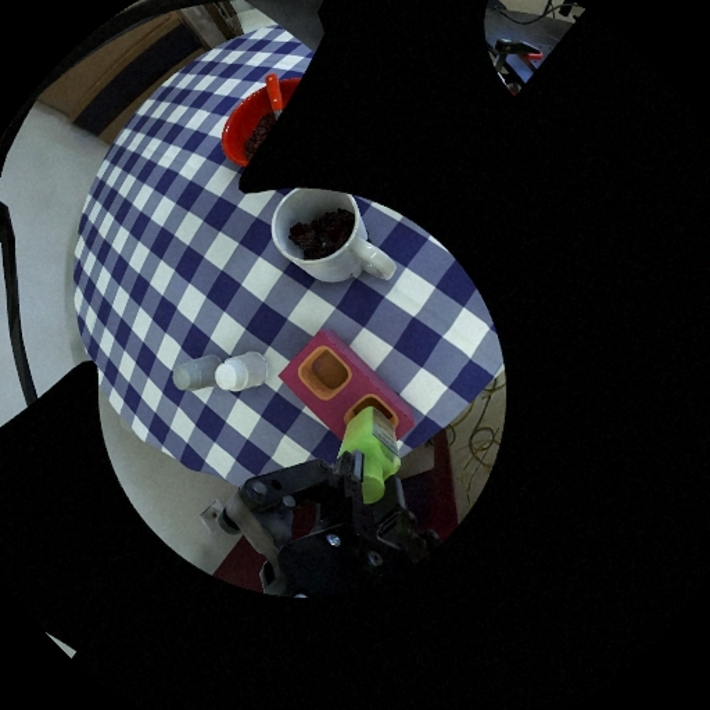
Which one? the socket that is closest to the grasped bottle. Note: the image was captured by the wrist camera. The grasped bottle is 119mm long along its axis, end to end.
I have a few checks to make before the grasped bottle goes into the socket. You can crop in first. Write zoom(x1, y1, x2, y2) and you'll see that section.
zoom(290, 360, 460, 530)
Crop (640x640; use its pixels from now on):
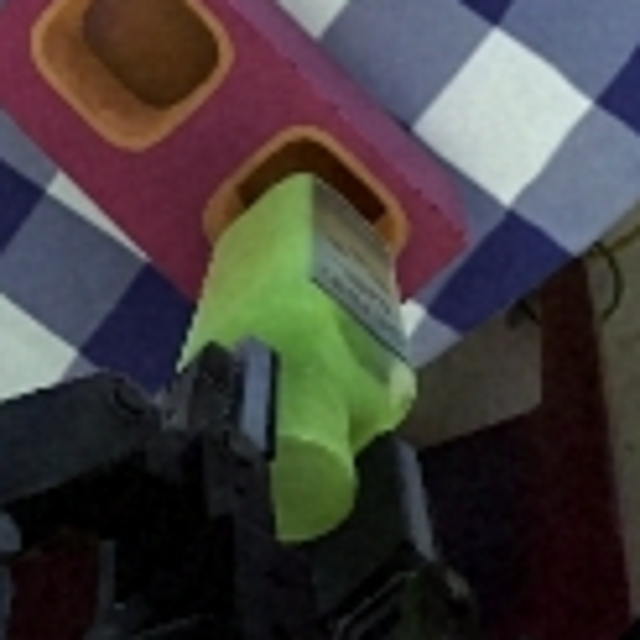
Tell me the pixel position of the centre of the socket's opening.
[305, 226]
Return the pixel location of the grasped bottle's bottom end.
[302, 256]
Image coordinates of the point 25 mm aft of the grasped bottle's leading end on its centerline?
[301, 292]
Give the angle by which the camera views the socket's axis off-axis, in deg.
18.6
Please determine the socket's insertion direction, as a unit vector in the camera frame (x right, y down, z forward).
[0.13, -0.09, 0.99]
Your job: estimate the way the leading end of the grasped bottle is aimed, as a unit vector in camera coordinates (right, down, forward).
[0.06, -0.11, 0.99]
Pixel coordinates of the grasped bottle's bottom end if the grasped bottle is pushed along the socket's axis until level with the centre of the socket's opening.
[303, 252]
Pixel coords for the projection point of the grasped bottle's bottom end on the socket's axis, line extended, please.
[304, 229]
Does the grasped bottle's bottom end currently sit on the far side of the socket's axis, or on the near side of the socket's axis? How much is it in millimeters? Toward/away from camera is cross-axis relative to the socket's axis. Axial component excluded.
7.5 mm to the far side
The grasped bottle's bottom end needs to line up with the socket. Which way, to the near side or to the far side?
near side
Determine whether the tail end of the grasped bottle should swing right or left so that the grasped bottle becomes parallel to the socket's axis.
left
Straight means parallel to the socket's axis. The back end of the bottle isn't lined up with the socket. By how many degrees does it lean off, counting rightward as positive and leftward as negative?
+3.9°
